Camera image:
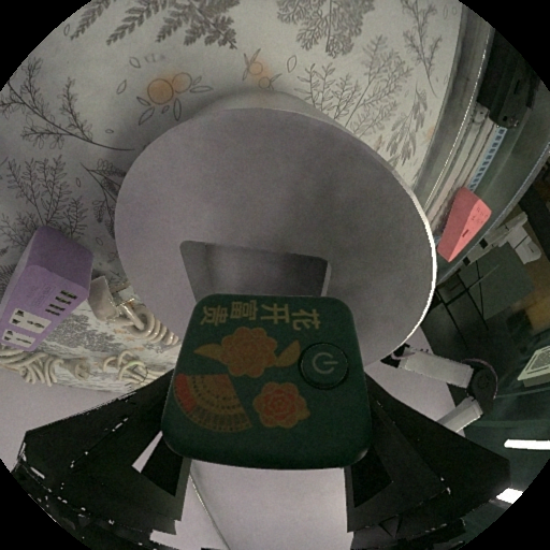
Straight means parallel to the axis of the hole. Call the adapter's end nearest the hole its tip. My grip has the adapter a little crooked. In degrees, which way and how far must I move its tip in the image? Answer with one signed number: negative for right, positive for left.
-10°
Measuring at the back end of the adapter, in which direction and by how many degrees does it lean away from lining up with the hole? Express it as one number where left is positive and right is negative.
-10°
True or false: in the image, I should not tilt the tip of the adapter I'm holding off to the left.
True
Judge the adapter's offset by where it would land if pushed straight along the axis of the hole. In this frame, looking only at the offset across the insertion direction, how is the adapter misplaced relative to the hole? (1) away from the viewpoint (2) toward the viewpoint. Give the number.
1
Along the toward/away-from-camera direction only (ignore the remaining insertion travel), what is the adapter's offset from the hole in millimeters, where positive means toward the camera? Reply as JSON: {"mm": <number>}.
{"mm": -8.9}
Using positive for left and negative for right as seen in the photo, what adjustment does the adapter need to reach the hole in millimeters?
+12.7 mm
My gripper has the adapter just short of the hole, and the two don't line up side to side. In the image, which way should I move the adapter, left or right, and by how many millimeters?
Left, 12.7 mm
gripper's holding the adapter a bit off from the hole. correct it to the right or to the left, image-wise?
to the left
